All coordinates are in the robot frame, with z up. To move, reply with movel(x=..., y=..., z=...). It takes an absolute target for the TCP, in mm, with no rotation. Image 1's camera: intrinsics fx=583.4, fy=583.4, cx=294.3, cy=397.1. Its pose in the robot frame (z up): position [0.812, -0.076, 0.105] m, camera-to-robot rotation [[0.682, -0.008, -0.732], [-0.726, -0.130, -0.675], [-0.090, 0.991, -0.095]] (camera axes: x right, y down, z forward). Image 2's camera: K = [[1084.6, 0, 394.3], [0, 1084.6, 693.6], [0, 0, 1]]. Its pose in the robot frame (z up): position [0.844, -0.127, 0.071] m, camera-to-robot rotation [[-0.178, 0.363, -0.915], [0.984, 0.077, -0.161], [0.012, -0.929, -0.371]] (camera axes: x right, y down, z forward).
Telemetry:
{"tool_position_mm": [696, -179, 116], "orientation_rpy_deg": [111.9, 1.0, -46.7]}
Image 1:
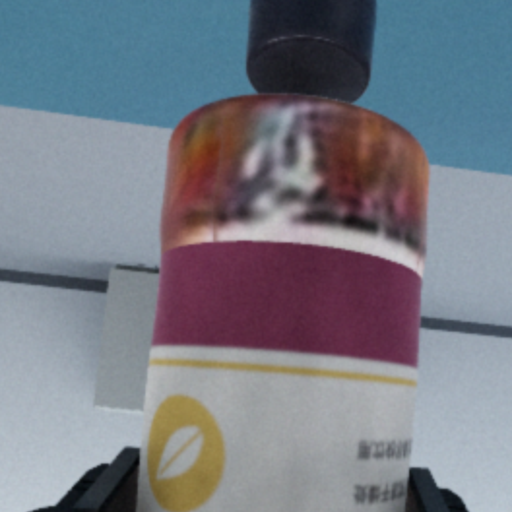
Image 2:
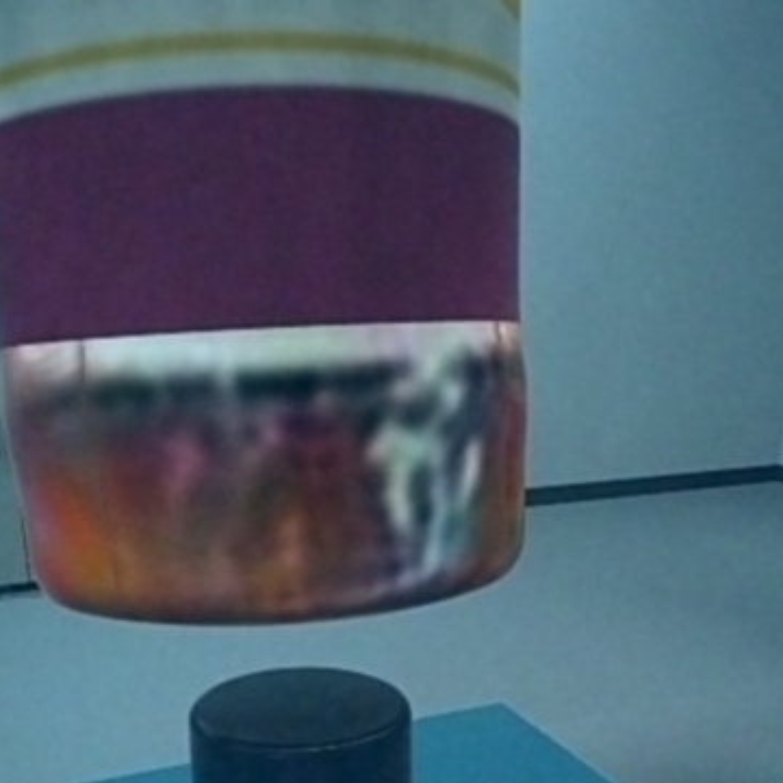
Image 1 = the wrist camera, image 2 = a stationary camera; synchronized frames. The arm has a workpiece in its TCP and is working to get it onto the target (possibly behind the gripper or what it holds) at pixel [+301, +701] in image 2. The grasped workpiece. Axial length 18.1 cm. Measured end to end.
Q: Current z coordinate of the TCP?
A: 116 mm
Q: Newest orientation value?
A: [111.9, 1.0, -46.7]
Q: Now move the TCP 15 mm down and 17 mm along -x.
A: movel(x=679, y=-179, z=101)
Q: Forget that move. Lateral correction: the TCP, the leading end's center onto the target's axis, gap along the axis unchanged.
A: movel(x=699, y=-177, z=116)
